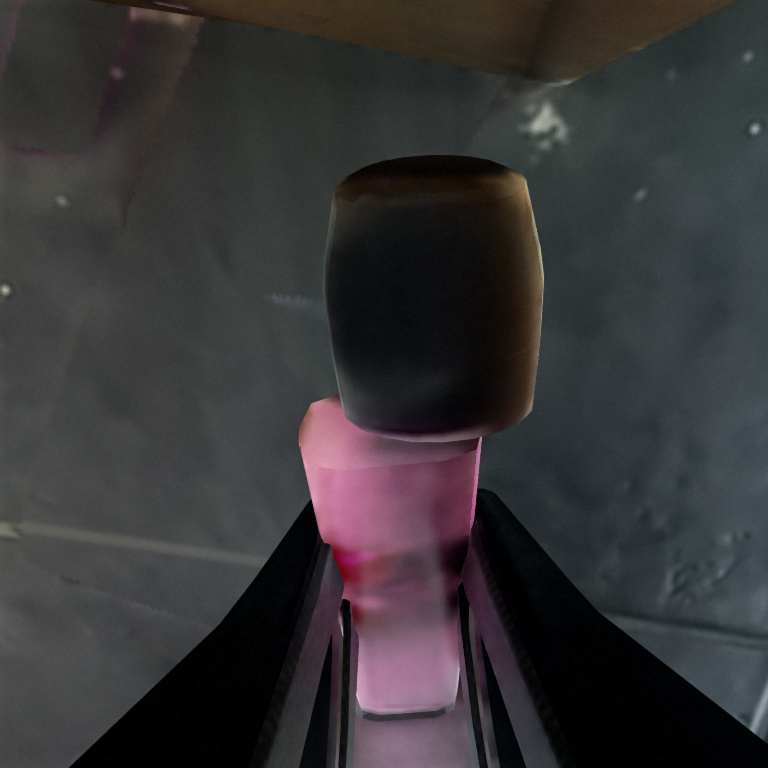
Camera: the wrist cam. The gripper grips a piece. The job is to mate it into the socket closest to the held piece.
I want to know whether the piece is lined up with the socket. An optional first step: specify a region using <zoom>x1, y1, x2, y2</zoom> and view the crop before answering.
<zoom>230, 388, 610, 768</zoom>
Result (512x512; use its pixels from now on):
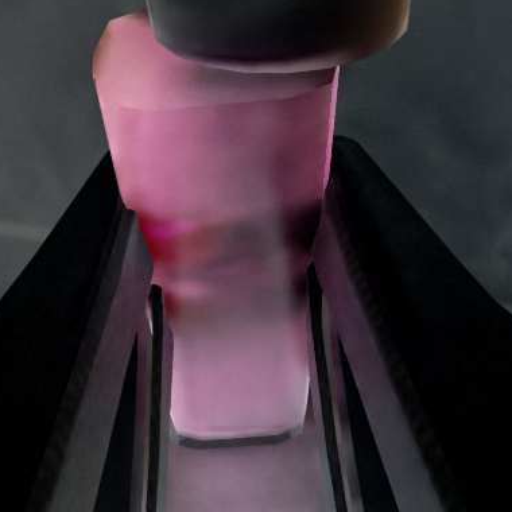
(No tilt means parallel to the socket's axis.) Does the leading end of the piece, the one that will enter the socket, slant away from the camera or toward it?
away
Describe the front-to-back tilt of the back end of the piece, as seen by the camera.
Leaning toward the camera
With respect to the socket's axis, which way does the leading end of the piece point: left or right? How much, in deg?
Right, 1 degree
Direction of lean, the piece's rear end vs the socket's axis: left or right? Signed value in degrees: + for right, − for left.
-1
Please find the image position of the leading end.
(237, 400)
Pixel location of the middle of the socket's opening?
(233, 403)
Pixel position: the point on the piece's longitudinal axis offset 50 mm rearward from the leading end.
(226, 245)
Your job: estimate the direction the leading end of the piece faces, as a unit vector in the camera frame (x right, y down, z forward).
[0.05, 0.67, 0.74]
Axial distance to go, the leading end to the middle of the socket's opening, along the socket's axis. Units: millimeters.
1.1 mm
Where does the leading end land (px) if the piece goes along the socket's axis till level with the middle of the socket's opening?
(238, 403)
